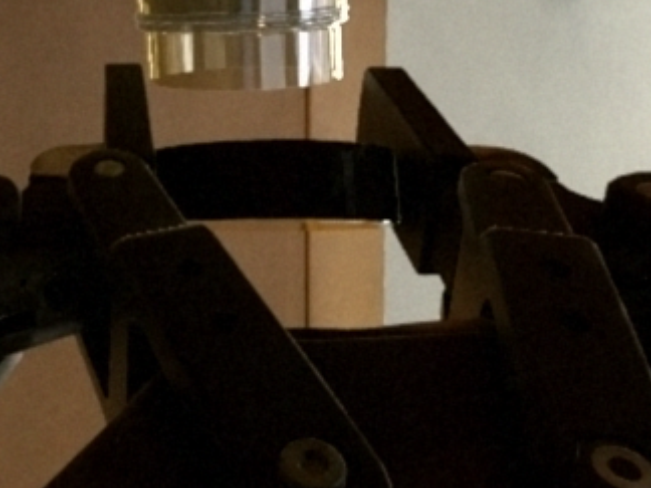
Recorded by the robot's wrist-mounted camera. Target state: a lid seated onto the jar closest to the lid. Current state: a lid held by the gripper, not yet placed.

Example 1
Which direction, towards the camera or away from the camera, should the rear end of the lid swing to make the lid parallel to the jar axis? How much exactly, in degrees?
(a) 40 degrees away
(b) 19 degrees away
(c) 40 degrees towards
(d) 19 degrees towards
b
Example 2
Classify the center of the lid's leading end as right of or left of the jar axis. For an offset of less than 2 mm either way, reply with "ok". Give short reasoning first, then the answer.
Leading end at [264, 156], jar at [242, 77]
Gap along the axis ≈ 11.2 mm
Pushed straight on, it lands at [261, 94]
Its miss has a component of 17.8 px right
Scale that way ≈ 5.18 px/mm
Offset = 17.8 / 5.18 = 3.4 mm
Final answer: Right
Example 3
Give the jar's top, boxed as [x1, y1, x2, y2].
[147, 66, 341, 91]
